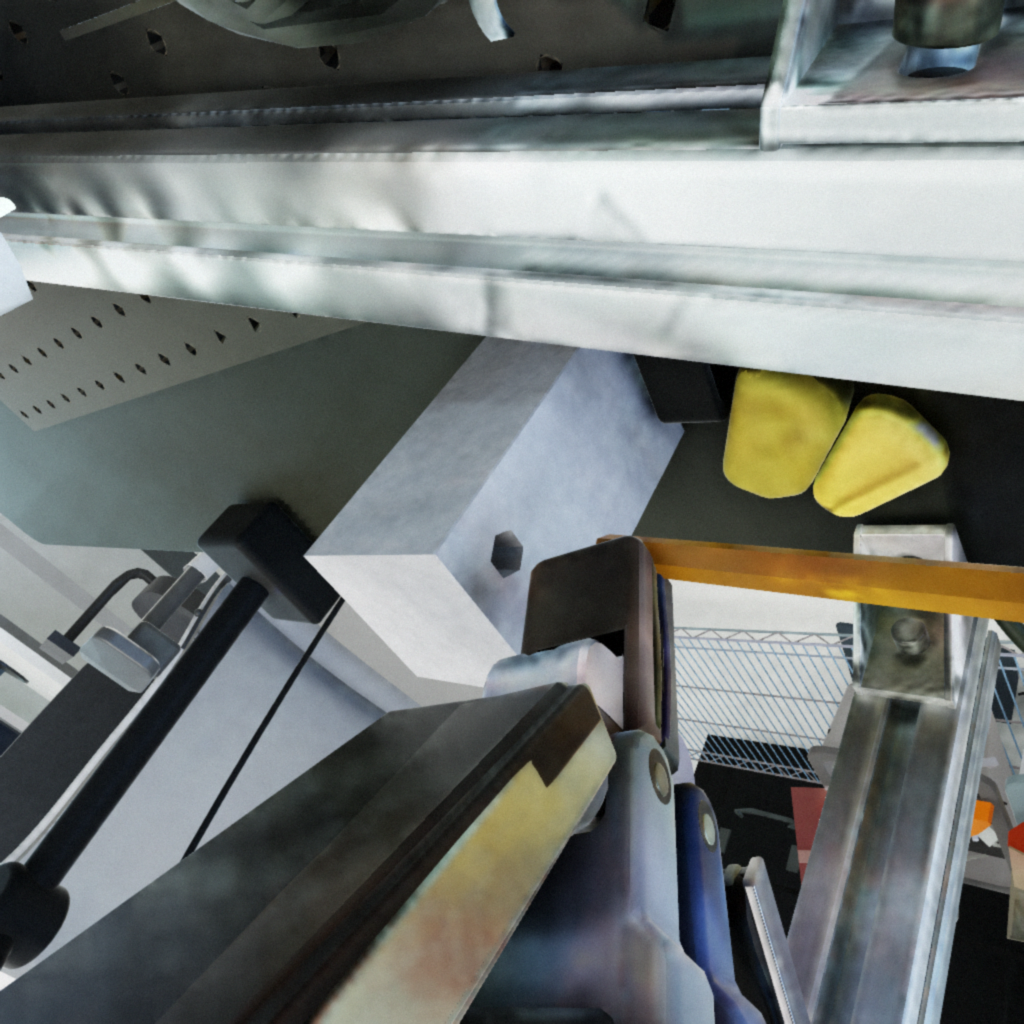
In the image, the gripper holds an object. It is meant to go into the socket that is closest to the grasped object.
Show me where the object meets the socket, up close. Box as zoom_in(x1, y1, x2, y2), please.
zoom_in(460, 390, 840, 770)
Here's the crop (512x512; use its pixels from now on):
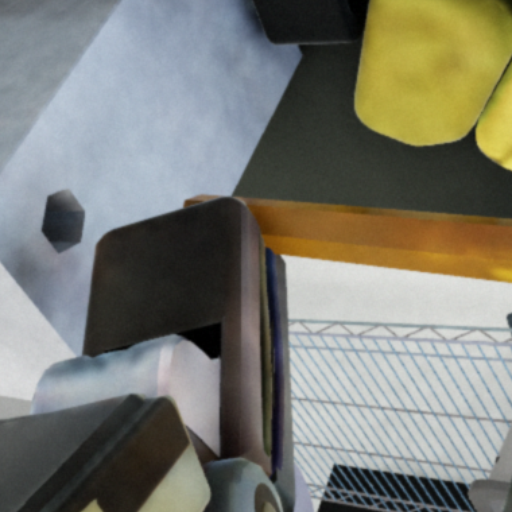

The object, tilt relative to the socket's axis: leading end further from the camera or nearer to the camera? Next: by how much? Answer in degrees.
Further, 3°

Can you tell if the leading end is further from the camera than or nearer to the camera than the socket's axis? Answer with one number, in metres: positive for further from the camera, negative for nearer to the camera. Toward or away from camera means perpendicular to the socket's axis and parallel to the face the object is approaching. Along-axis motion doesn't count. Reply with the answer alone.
-0.0047

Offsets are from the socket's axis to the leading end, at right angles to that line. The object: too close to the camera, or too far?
Too close

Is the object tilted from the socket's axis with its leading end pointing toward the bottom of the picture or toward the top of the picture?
Up

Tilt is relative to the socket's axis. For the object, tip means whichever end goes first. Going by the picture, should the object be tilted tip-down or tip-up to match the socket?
tip-down
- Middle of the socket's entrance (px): [63, 220]
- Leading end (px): [192, 218]
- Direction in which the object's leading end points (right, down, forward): [-0.70, -0.04, 0.71]
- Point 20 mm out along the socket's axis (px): [161, 219]
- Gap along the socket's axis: 0.0290 m
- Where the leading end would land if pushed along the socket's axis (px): [43, 220]
